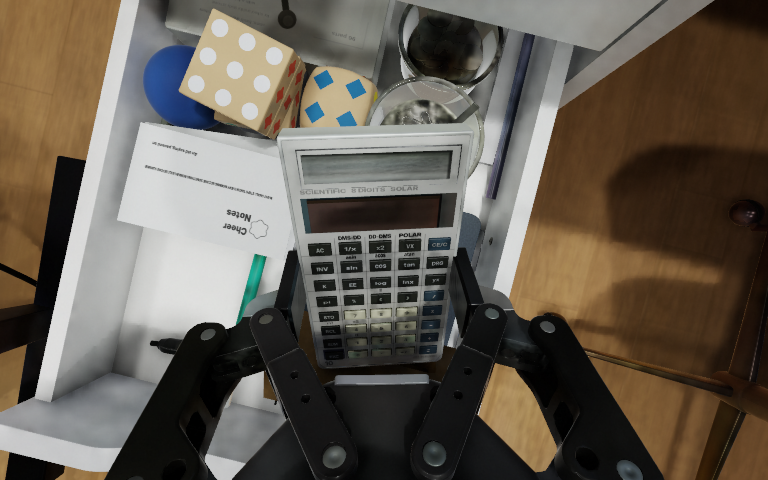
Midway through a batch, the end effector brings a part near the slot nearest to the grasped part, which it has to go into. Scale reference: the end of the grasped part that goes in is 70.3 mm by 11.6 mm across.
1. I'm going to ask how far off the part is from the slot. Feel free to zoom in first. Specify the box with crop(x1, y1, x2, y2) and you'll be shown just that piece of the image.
crop(40, 10, 510, 480)
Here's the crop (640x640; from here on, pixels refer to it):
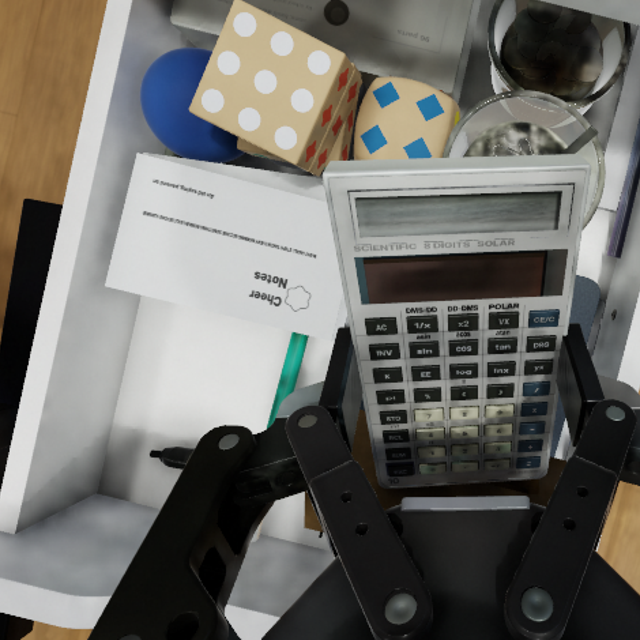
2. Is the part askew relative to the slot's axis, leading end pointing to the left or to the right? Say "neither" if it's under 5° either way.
Right
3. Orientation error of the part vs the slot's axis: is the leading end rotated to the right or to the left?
Right
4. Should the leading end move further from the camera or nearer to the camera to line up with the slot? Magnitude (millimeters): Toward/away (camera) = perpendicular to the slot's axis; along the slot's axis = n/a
10.9 mm further
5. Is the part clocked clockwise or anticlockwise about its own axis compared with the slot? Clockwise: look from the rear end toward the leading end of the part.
Anticlockwise
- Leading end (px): (463, 473)
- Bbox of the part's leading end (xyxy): [382, 458, 543, 490]
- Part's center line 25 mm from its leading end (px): (462, 434)
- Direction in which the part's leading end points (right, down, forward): [0.01, 0.81, 0.59]
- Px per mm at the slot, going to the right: 2.2
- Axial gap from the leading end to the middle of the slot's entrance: 7.3 mm
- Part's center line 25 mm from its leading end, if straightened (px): (474, 435)
